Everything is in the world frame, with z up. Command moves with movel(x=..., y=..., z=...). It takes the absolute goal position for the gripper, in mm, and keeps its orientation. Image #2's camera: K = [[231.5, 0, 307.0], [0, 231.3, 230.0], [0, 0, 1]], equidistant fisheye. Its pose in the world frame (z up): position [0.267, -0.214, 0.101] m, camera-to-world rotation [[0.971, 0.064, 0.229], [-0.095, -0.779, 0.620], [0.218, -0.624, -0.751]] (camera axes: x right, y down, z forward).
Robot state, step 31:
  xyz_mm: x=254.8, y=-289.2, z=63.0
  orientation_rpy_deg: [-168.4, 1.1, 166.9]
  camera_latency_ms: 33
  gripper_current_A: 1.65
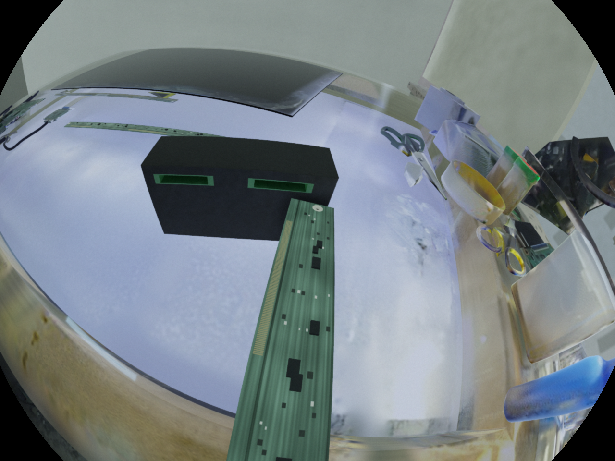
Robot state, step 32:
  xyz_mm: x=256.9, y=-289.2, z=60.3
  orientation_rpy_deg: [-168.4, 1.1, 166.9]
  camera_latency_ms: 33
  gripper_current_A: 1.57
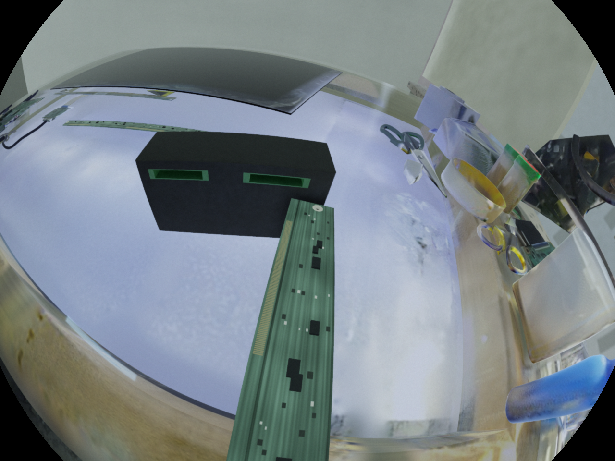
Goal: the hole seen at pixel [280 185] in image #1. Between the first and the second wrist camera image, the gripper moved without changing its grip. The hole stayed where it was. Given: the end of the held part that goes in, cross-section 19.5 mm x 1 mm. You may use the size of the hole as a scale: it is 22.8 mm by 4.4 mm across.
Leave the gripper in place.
movel(x=256.9, y=-289.2, z=60.3)

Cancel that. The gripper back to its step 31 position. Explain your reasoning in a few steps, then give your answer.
Now at x=256.9, y=-289.2, z=60.3
Move by x=-2.1, y=0.0, z=2.7
x: 256.9 - 2.1 = 254.8
y: -289.2 + 0.0 = -289.2
z: 60.3 + 2.7 = 63.0
Answer: movel(x=254.8, y=-289.2, z=63.0)
